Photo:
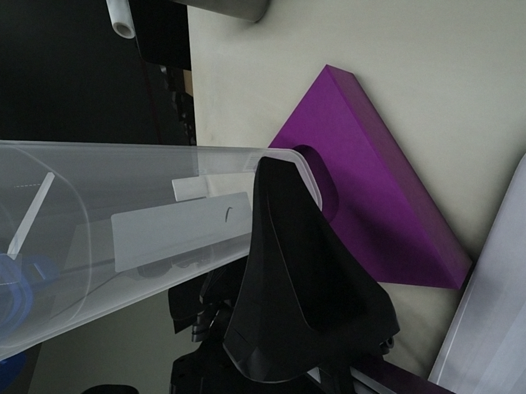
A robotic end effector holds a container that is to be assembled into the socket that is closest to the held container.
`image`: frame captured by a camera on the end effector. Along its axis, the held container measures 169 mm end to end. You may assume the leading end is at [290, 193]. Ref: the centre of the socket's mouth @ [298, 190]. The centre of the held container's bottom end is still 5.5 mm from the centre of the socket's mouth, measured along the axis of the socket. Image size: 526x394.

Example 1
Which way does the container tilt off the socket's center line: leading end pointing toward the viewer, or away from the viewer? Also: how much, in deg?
1° toward

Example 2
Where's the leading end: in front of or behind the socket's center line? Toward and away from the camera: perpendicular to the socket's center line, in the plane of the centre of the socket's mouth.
behind

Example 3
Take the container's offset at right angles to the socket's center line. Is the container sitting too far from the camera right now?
Yes

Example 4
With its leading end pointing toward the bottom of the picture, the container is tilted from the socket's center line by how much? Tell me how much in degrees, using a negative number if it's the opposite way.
2

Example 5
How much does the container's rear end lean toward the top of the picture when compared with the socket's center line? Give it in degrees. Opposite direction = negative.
2

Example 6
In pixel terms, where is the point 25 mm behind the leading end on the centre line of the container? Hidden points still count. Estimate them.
[263, 198]

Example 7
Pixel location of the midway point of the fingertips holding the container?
[250, 191]

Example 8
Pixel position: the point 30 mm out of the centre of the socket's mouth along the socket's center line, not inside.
[267, 198]

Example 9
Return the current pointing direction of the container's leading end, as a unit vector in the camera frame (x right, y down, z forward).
[0.86, -0.16, 0.49]

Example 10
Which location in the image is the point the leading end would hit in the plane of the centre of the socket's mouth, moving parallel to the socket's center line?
[295, 192]
